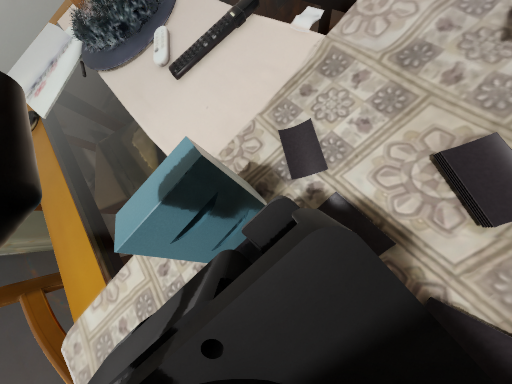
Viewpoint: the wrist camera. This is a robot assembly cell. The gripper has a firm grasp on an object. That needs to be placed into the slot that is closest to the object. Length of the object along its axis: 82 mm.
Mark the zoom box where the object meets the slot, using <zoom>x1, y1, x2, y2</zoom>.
<zoom>190, 180, 290, 280</zoom>
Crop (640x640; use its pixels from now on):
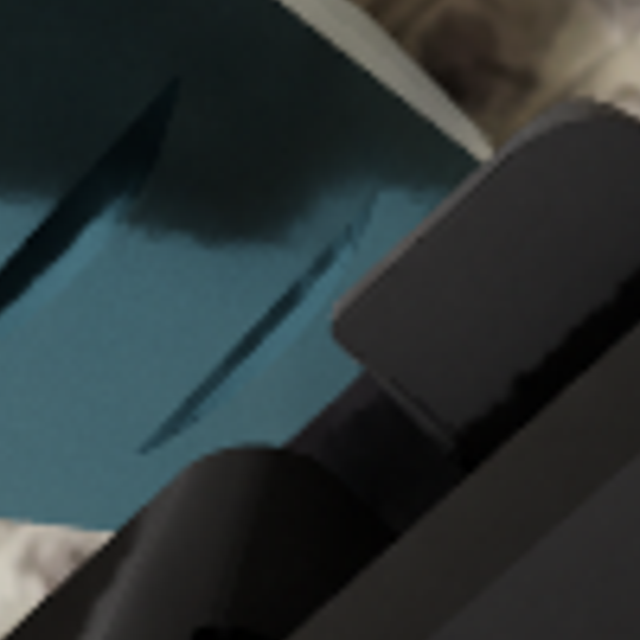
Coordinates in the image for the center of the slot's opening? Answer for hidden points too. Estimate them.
(271, 336)
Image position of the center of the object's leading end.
(357, 362)
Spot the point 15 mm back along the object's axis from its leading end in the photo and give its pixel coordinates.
(420, 445)
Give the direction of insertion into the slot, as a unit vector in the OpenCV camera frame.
[-0.54, -0.53, 0.65]
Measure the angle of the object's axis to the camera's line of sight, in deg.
66°
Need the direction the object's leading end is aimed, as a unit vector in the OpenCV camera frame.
[-0.60, -0.59, 0.55]
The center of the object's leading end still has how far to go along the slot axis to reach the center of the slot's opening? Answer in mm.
13.2 mm
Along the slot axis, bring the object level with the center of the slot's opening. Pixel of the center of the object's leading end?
(313, 300)
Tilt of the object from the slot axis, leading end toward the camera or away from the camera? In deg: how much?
toward, 7°
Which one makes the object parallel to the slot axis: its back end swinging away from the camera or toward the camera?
toward
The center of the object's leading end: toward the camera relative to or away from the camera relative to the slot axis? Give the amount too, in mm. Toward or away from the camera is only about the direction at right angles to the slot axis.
toward, 1.4 mm
